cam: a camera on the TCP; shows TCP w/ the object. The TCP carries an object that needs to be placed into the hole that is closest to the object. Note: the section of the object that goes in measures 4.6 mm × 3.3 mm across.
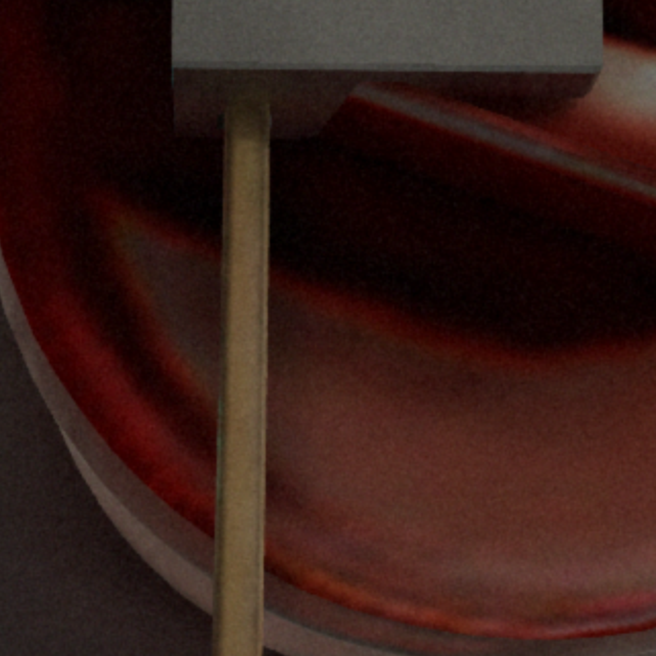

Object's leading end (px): [247, 108]
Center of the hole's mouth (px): [244, 121]
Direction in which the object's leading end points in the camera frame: [0.02, -0.96, 0.26]
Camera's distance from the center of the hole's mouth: 20.3 cm
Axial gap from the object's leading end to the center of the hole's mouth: 1.2 mm
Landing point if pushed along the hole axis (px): [247, 97]
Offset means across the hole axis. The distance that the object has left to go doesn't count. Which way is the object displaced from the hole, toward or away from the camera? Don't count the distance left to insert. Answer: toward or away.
toward
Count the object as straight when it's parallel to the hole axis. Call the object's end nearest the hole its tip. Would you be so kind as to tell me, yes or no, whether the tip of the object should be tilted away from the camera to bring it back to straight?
No
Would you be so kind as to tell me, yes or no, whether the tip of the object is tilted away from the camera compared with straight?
Yes
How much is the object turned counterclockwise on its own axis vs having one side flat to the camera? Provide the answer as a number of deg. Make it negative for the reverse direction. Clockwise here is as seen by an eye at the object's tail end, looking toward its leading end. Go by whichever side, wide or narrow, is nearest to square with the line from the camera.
-8
